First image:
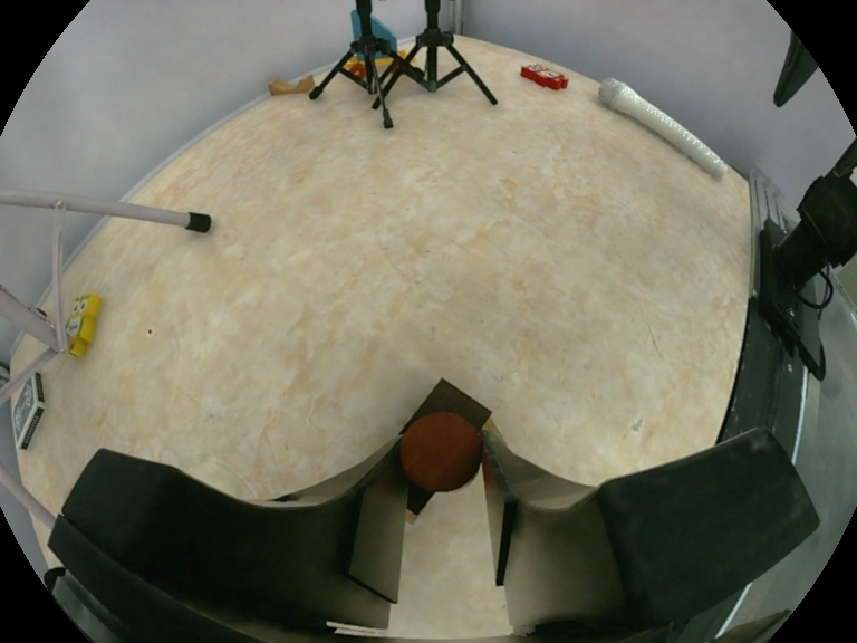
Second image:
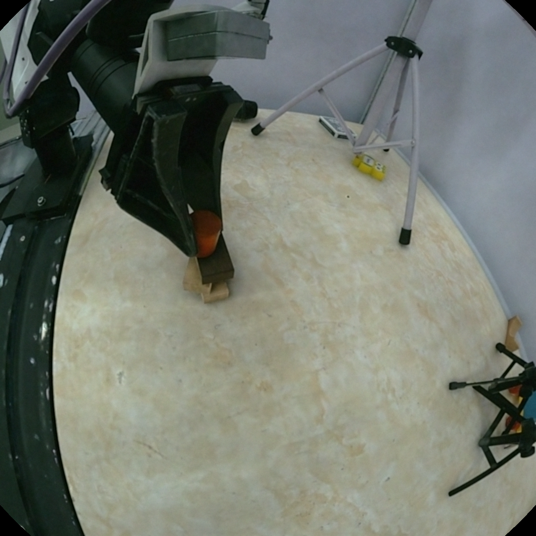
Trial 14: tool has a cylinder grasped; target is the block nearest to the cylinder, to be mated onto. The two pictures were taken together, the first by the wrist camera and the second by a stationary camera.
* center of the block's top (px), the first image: x=430, y=445
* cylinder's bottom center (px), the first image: x=446, y=460
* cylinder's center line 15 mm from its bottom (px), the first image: x=443, y=456
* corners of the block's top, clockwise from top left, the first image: x=442, y=376, x=494, y=411, x=417, y=516, x=363, y=476
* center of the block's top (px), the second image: x=210, y=246
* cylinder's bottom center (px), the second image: x=199, y=244
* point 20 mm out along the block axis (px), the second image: x=210, y=232
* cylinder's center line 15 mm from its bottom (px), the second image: x=201, y=233
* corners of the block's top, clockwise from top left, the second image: x=188, y=225, x=218, y=220, x=235, y=270, x=201, y=277
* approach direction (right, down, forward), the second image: [-0.19, 0.53, 0.82]
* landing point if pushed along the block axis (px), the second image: x=199, y=247
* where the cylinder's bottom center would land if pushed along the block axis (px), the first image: x=446, y=460
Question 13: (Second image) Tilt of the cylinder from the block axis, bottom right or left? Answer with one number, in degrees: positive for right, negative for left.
-9
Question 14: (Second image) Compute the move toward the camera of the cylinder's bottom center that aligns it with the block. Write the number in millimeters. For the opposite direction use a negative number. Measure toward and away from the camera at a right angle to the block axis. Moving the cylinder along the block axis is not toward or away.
-0.7
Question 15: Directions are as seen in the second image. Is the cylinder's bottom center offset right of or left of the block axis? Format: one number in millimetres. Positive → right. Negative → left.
-10.2
